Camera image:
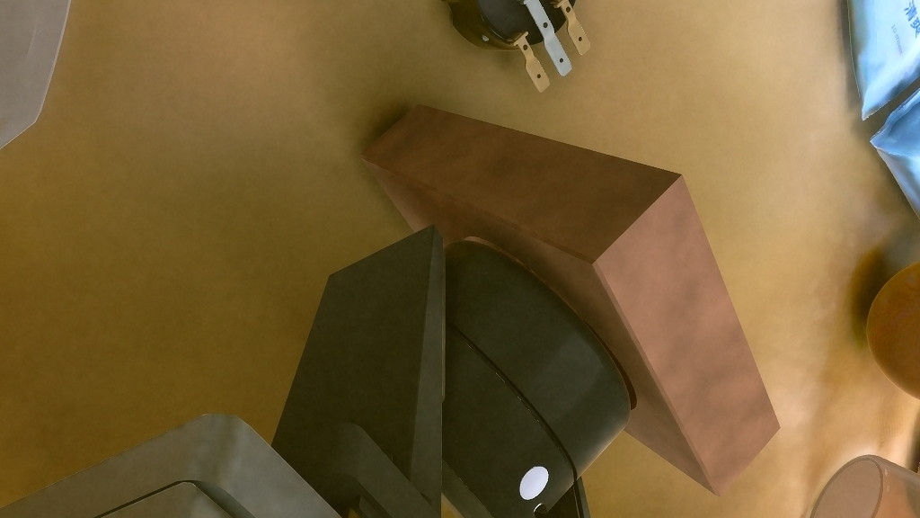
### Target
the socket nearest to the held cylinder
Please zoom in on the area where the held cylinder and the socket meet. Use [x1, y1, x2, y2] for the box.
[430, 150, 760, 480]
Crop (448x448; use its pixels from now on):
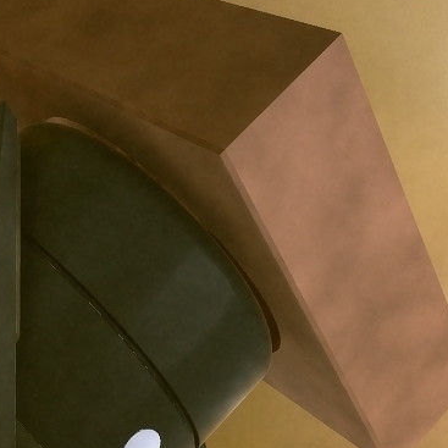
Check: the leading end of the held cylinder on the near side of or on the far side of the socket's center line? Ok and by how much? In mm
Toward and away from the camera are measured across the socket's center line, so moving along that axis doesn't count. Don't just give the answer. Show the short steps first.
Leading end at [149, 240], socket at [154, 236]
Gap along the axis ≈ 3.6 mm
Pushed straight in, it lands at [163, 225]
Its miss has a component of 14.3 px to the near side
Scale that way ≈ 1.4 px/mm
Offset = 14.3 / 1.4 = 10.2 mm
So: Near side, 10.2 mm
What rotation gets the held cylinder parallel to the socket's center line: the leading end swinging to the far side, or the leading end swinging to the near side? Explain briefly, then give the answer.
If it were straight, the held cylinder would be seen about 77° from end-on
It's seen about 74° from end-on
Its rear end leans 77 - 74 = 3° to the near side, so its leading end points to the far side
So: Near side
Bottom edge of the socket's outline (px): [271, 353]
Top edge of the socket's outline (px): [43, 125]
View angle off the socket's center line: 77°
